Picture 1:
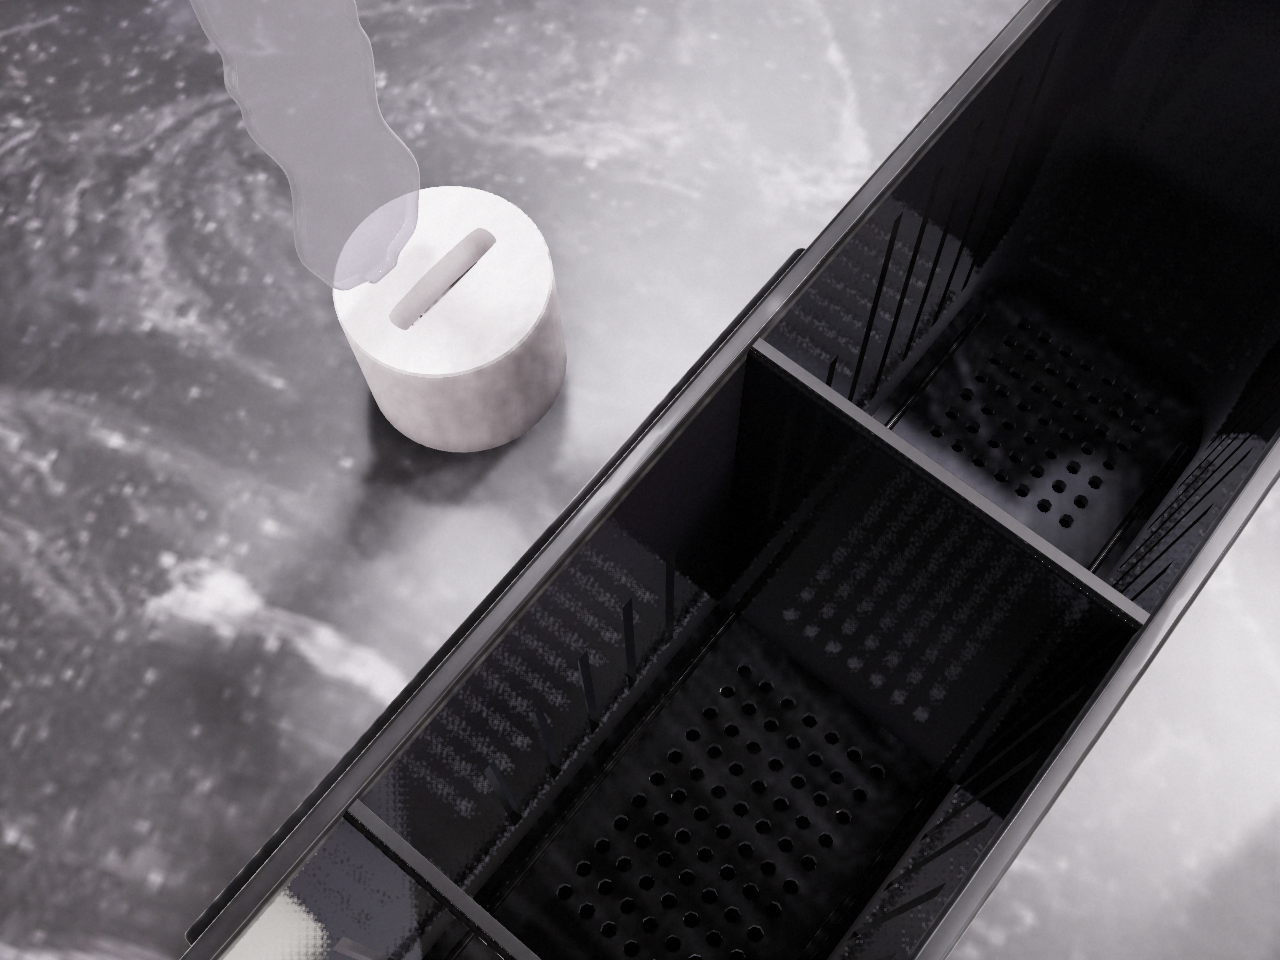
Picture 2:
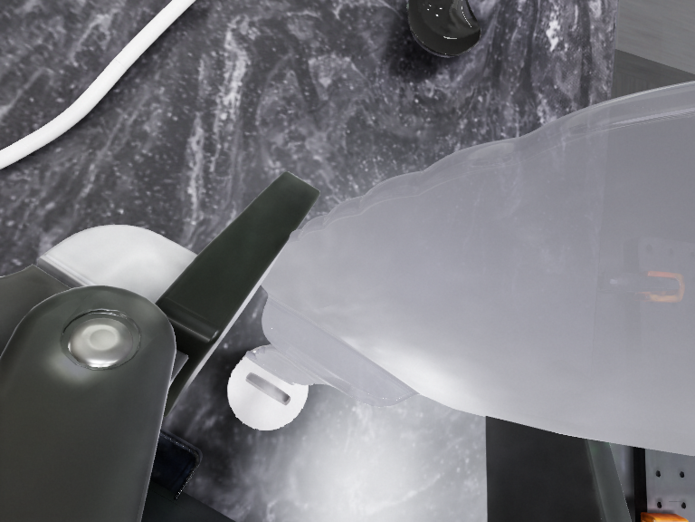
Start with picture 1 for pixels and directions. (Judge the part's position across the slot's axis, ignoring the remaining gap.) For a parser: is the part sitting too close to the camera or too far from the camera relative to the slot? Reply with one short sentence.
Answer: It is too far from the camera.
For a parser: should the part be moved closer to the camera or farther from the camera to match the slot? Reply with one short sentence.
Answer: It should be moved closer to the camera.
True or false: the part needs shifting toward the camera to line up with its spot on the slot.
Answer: True
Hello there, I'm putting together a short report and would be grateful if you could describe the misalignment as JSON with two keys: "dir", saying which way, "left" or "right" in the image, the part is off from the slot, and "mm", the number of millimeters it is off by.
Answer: {"dir": "left", "mm": 10.3}
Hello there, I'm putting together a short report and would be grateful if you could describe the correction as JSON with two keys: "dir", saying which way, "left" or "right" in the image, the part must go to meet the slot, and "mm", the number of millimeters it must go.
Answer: {"dir": "right", "mm": 10.3}
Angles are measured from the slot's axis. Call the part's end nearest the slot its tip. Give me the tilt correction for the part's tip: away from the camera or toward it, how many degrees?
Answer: Away from the camera, 11°
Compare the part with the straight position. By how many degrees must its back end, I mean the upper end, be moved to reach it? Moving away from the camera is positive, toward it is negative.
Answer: -11°
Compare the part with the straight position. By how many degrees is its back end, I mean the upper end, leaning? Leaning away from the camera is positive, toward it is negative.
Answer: +11°
